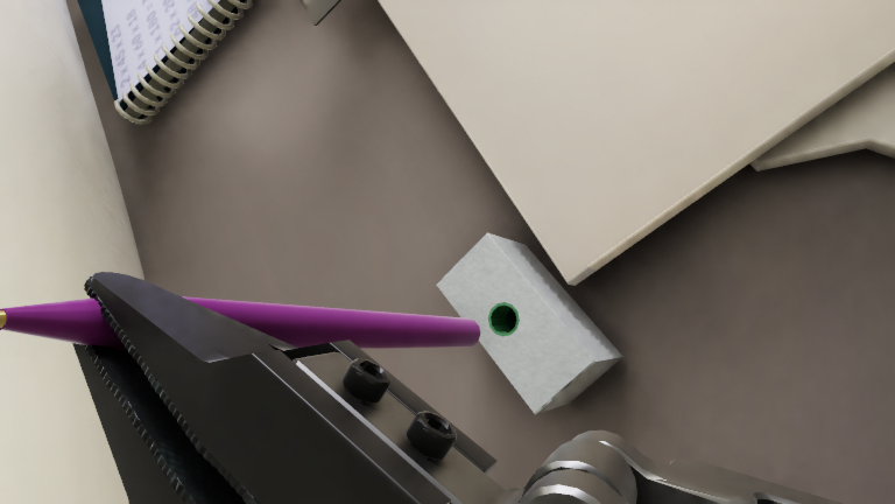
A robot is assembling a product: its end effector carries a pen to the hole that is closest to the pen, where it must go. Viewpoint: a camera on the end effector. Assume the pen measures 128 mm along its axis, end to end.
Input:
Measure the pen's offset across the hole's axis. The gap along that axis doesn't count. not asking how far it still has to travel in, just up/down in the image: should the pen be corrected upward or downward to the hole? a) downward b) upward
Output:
b
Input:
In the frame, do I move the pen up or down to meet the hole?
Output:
up
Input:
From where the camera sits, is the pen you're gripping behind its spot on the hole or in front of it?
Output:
In front
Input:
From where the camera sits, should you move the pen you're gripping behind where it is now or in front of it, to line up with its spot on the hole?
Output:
Behind
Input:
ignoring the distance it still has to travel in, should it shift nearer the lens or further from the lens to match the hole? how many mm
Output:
further from the lens, 1.8 mm
